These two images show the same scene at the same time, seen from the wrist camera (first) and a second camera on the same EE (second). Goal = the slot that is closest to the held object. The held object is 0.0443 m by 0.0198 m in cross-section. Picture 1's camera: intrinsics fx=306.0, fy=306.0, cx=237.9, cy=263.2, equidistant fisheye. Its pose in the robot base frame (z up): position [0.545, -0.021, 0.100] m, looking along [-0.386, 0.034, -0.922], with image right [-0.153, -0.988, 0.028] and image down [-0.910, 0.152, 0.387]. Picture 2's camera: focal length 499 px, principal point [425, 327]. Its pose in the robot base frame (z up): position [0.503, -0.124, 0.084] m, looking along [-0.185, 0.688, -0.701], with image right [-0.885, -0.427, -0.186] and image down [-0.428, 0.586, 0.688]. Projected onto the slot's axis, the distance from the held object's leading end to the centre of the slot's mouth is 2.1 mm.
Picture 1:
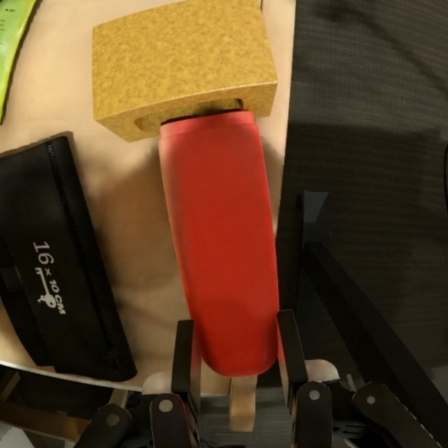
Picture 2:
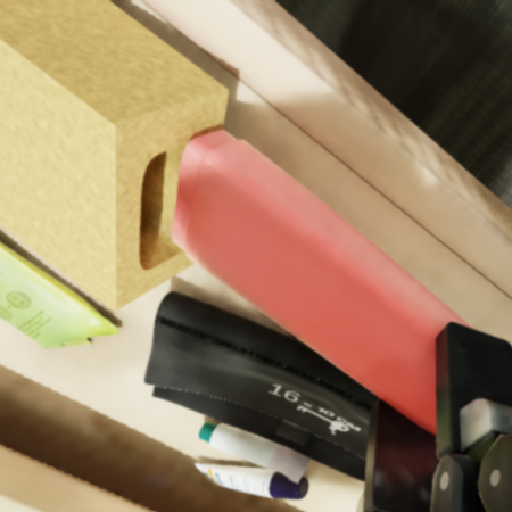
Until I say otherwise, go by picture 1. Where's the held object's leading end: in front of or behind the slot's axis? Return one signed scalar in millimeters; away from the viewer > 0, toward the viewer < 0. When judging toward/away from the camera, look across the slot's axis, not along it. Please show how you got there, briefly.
Picture 1: leading end at [206, 123], slot at [189, 115]
Picture 2: leading end at [197, 189], slot at [170, 210]
Let g be the gap along the axis, d the offset away from picture 1's camera, and s the offset to the right in picture 1
s ≈ 7.0 mm
In picture 1 it looks 4.7 mm out along the axis: 0.93 g + 0.38 d - 0.01 s = 4.7
In picture 2 it looks -10.3 mm across the axis (down is positive): -0.71 d - 0.71 s = -10.3
Solving: g = 2.1 mm, d = 7.5 mm
Answer: +7.5

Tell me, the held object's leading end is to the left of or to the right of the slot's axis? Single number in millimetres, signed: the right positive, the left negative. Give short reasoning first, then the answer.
Leading end at [206, 123], slot at [189, 115]
Gap along the axis ≈ 2.1 mm
Pushed straight in, it lands at [206, 118]
Its miss has a component of 16.0 px to the right
Scale that way ≈ 2.3 px/mm
Offset = 16.0 / 2.3 = 7.0 mm
Answer: +7.0

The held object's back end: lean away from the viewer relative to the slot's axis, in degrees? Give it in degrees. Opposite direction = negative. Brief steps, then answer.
If it were straight, the held object would be seen about 70° from end-on
It's seen about 70° from end-on
Its back end leans 70 - 70 = 0°
Answer: 0

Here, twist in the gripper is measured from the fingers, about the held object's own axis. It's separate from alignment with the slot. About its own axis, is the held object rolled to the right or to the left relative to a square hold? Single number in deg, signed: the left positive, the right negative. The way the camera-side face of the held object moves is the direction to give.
+1
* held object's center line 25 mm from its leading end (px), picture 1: [214, 175]
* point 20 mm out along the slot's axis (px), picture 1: [195, 158]
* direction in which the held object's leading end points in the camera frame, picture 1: [-0.15, -0.98, -0.11]
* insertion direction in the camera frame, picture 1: [-0.15, -0.98, -0.12]
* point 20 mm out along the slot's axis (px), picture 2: [221, 249]
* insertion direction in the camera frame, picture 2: [-0.80, -0.60, 0.02]
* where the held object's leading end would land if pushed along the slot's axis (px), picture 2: [192, 185]
